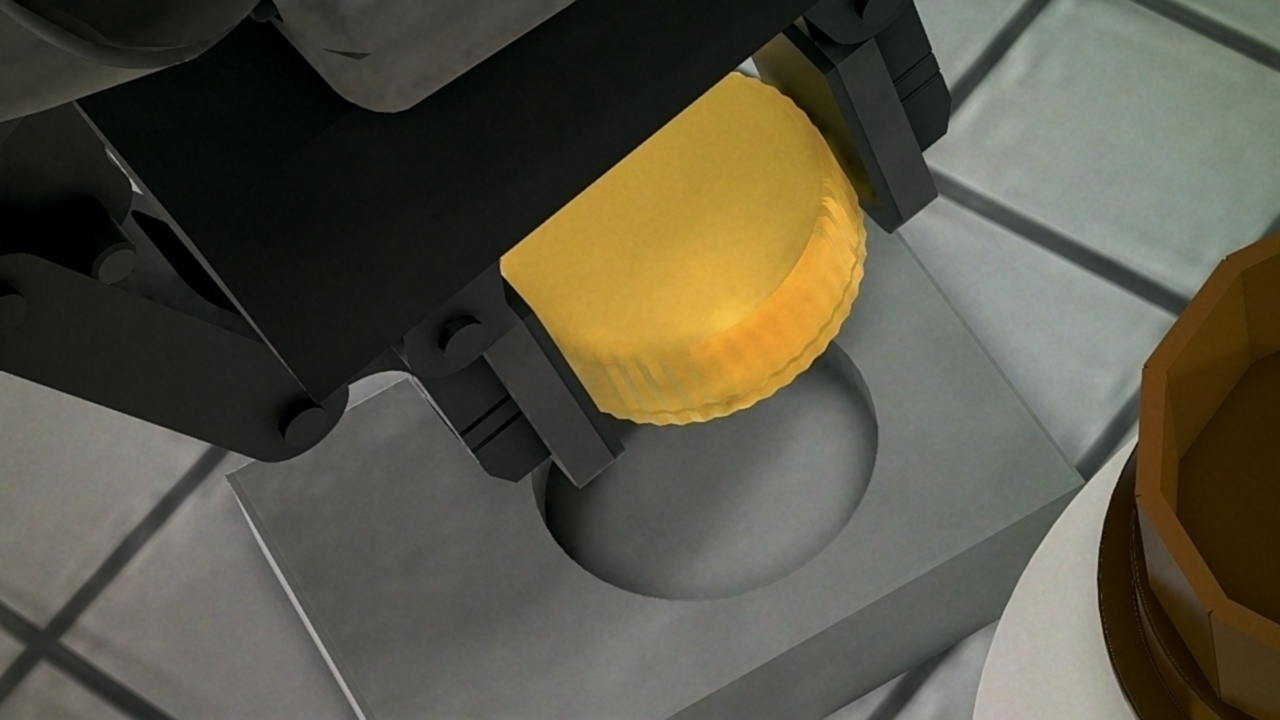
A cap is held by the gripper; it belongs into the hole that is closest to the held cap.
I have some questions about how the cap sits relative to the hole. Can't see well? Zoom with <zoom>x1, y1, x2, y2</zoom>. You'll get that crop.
<zoom>340, 20, 1040, 720</zoom>
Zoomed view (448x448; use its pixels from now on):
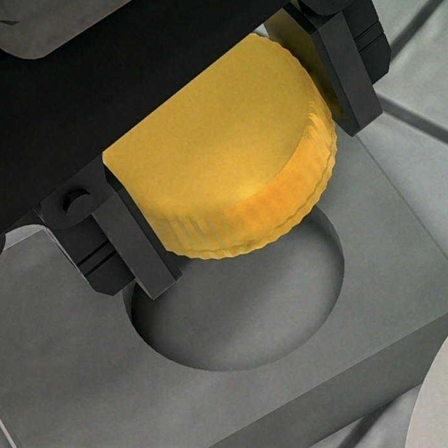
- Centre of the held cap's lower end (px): x=228, y=161
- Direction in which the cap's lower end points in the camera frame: [0.32, 0.49, 0.81]
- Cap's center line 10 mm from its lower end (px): x=210, y=131

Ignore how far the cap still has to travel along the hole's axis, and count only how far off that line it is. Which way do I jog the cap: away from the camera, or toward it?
toward

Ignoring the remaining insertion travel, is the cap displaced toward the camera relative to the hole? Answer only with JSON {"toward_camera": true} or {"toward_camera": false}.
{"toward_camera": false}
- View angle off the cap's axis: 36.6°
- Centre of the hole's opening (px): x=232, y=273
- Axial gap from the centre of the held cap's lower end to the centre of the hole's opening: 31.2 mm
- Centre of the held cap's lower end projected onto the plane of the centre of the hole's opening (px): x=257, y=257

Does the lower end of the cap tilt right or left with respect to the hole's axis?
Right

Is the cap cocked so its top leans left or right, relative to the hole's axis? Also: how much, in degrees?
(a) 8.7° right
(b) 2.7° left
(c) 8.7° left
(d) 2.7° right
c
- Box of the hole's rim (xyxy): [122, 180, 344, 371]
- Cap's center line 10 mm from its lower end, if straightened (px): x=219, y=128
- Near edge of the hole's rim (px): x=260, y=365
